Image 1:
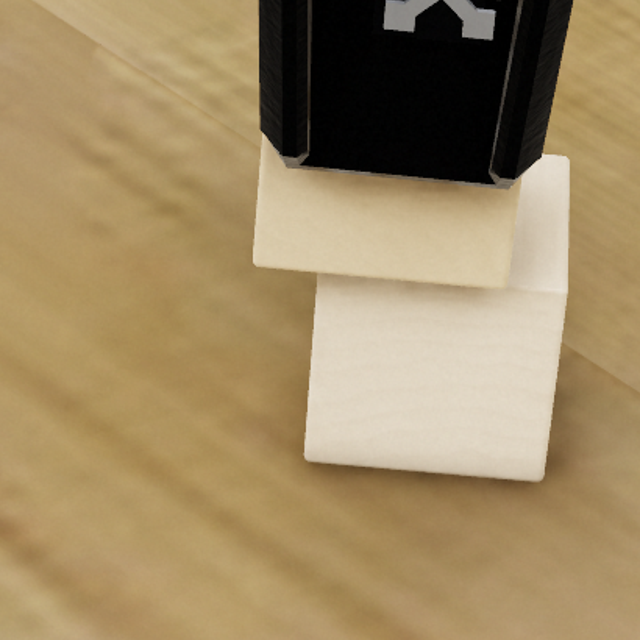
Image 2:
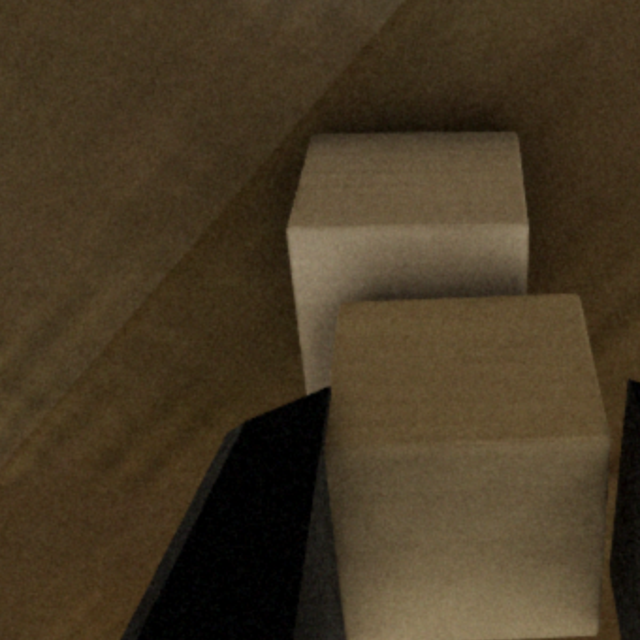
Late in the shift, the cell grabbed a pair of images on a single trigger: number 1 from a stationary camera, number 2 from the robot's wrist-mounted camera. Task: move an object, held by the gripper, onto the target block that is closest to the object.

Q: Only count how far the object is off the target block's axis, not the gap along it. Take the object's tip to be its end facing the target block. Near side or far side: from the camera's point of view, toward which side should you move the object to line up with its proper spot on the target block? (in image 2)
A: Near side
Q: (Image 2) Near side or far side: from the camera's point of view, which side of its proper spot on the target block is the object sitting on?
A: Far side
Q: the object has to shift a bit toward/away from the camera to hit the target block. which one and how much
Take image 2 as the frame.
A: toward, 7.0 mm
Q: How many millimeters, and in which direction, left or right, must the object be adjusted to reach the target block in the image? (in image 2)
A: 6.4 mm, left
